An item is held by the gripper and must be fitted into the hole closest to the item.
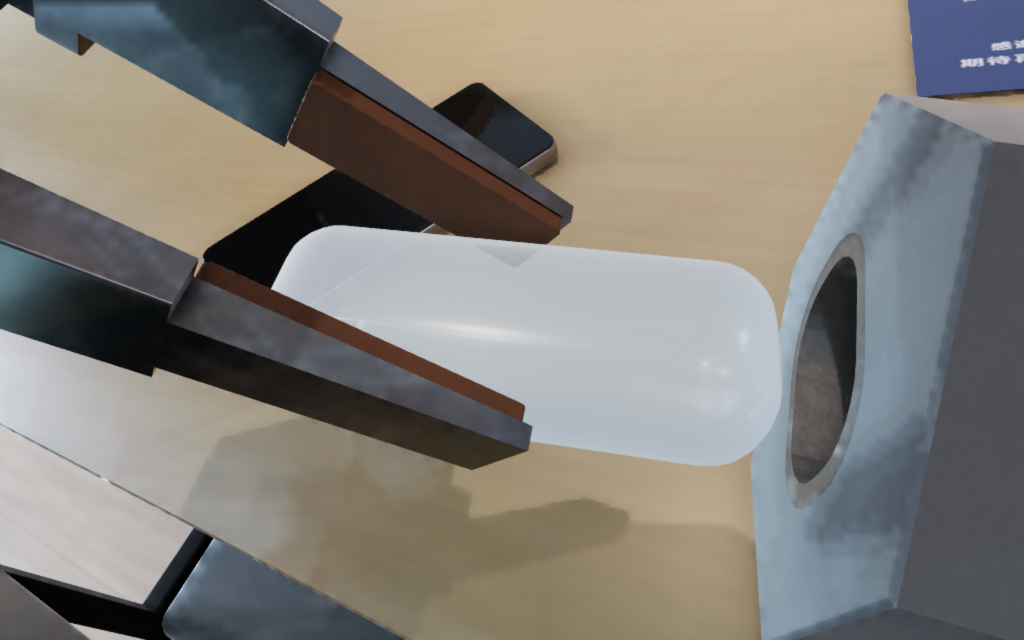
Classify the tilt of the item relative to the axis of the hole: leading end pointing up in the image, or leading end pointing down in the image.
up

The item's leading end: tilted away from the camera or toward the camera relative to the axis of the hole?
away

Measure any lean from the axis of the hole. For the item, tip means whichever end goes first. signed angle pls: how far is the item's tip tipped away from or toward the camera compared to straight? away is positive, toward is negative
+4°

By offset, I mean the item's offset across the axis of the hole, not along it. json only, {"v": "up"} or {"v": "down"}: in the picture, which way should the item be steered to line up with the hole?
{"v": "up"}

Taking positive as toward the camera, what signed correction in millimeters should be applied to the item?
+2.6 mm

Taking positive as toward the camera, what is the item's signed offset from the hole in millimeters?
-2.6 mm
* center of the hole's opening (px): (821, 367)
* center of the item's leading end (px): (774, 369)
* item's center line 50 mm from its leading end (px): (477, 334)
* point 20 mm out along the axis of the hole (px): (691, 339)
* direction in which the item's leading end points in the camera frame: [0.98, 0.11, -0.16]
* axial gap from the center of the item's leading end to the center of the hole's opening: 6.2 mm
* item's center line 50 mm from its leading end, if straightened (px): (487, 306)
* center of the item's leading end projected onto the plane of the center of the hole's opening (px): (814, 378)
